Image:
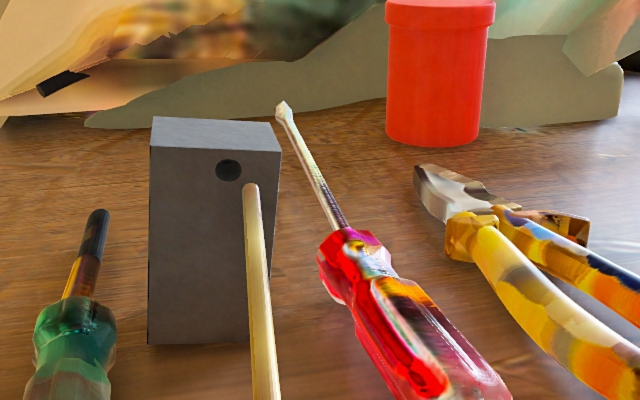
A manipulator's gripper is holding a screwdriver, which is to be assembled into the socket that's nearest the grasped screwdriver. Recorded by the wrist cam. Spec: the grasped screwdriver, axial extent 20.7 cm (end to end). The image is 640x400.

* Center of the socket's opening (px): (228, 170)
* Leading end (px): (250, 189)
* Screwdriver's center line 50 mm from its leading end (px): (246, 300)
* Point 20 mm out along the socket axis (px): (233, 195)
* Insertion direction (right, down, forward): [-0.19, -0.38, 0.90]
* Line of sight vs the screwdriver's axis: 26°
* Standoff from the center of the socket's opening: 23 mm
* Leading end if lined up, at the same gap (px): (234, 199)
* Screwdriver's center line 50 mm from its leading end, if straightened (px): (275, 283)
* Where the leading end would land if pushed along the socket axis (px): (243, 161)
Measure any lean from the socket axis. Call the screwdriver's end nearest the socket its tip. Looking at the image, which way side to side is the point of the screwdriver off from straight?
Right
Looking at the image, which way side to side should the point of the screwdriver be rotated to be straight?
Left
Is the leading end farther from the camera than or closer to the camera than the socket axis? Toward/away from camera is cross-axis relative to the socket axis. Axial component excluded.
Closer
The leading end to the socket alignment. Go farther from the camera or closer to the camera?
Farther
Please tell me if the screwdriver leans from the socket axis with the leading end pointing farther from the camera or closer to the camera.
Closer
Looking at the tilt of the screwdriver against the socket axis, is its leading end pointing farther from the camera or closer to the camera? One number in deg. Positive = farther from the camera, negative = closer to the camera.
-3
